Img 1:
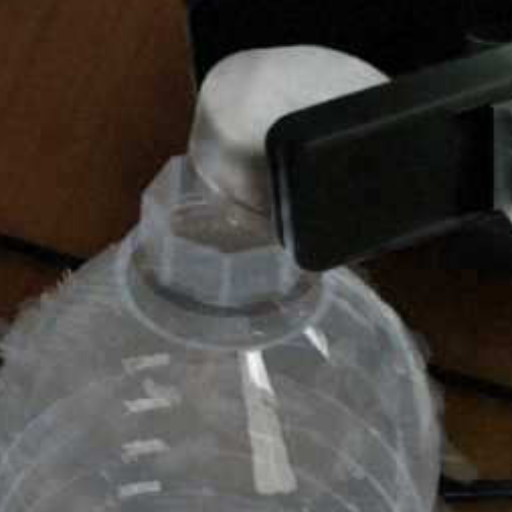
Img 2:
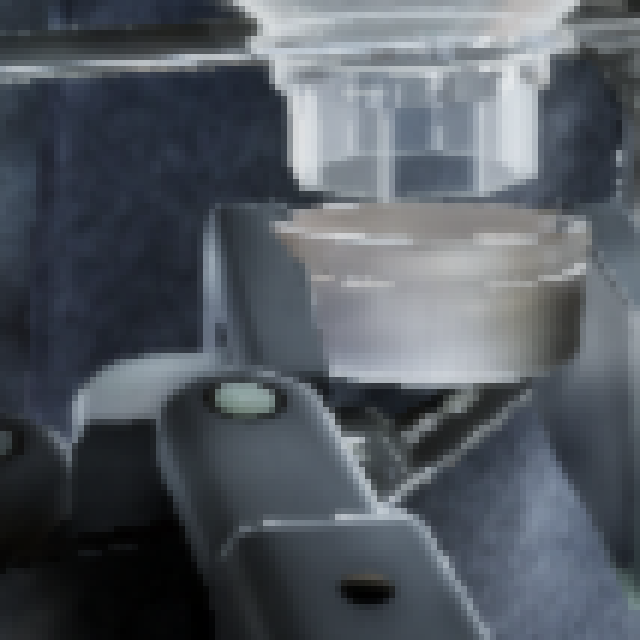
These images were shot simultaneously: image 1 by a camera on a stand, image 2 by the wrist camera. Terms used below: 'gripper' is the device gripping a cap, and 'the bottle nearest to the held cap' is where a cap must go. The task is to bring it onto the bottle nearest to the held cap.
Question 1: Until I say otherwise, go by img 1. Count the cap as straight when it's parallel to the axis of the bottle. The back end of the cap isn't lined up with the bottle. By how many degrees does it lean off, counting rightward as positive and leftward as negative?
+4°

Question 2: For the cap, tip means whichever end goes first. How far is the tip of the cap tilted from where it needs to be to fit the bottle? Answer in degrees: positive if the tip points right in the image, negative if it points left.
-4°

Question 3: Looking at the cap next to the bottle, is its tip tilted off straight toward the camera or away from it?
Its tip is tilted off toward the camera.

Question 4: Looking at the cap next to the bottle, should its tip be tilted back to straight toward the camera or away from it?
Its tip should be tilted back away from the camera.

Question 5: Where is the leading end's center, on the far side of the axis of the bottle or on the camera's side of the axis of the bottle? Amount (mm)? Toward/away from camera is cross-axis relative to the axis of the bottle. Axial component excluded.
3.5 mm to the far side

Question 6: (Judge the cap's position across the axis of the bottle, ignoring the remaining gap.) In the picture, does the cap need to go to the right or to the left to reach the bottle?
It needs to go to the left.

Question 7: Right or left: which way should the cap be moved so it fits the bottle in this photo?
left
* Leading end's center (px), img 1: [294, 174]
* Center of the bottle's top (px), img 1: [230, 202]
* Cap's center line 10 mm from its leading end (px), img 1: [306, 112]
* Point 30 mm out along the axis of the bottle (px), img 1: [245, 18]
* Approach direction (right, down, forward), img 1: [-0.04, 0.74, 0.67]
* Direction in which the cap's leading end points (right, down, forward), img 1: [-0.12, 0.78, 0.61]
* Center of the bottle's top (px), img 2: [412, 173]
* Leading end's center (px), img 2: [429, 222]
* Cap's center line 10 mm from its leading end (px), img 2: [427, 333]
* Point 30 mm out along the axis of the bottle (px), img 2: [412, 475]
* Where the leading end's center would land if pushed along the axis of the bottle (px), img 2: [429, 193]
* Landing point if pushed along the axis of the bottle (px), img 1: [292, 189]

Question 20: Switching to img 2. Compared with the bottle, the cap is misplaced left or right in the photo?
Right
